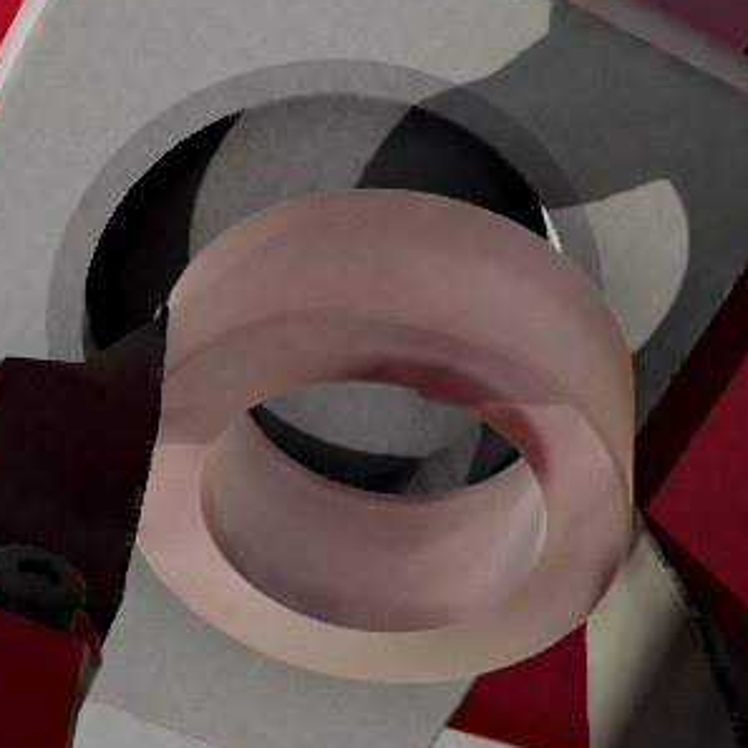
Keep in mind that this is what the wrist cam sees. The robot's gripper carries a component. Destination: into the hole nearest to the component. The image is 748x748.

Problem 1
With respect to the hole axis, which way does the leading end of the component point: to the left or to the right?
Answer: Right
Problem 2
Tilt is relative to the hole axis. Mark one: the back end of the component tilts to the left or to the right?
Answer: left
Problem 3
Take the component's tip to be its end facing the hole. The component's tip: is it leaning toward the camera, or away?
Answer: toward
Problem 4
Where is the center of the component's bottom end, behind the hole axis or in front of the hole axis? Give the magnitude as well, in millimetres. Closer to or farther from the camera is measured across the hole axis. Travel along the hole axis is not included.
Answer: 1.0 mm behind
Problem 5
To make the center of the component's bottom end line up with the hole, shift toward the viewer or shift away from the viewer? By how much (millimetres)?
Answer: 1.0 mm toward
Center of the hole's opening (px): (327, 324)
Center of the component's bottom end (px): (393, 378)
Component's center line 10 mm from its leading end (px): (380, 457)
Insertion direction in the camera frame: [-0.09, -0.36, 0.93]
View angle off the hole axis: 26°
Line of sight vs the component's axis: 42°
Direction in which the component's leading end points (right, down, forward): [0.13, -0.58, 0.81]
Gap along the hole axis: 11.2 mm
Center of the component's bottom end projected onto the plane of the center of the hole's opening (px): (379, 323)
